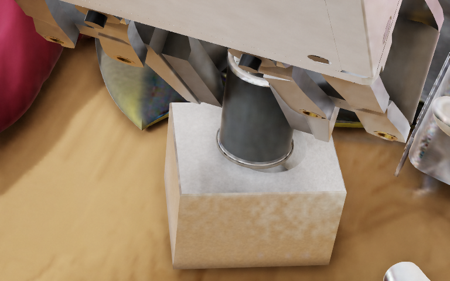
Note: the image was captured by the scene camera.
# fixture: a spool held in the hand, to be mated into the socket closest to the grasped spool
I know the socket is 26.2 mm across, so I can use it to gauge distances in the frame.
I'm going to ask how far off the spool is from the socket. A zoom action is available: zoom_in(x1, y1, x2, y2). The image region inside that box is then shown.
zoom_in(150, 70, 340, 260)
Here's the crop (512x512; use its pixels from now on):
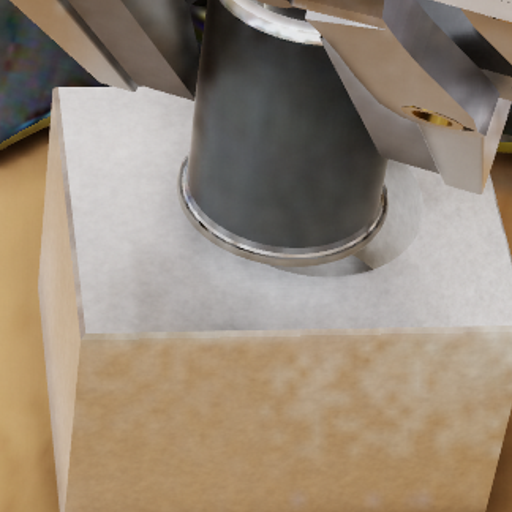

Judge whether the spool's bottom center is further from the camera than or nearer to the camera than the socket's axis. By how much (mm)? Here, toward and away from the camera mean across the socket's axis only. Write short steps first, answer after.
Bottom at (282, 194), socket at (314, 197)
Gap along the axis ≈ 2.6 mm
Pushed straight in, it lands at (279, 210)
Its miss has a component of 18.0 px nearer to the camera
Scale that way ≈ 5.85 px/mm
Offset = 18.0 / 5.85 = 3.1 mm
Final answer: Nearer, 3.1 mm

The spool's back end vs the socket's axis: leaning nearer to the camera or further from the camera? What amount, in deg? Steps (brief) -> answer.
Bottom at (282, 194)
20 mm back along its center line: (302, 62)
If it were straight, that would be at (301, 68)
The difference has a component of 6.6 px further from the camera
At about 5.84 px/mm, that's 6.6 / 5.84 = 1.1 mm
Its back end leans asin(1.1 / 20) = 3° that way, so its bottom points nearer to the camera
Final answer: Further, 3°

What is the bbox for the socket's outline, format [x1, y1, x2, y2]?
[205, 122, 424, 277]

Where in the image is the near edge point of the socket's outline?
(302, 275)

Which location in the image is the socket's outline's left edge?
(206, 180)

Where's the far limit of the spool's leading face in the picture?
(293, 127)

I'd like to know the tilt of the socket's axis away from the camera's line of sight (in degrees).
46°

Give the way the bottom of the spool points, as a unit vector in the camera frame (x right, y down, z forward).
[-0.10, 0.75, 0.65]

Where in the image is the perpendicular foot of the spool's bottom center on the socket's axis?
(317, 182)
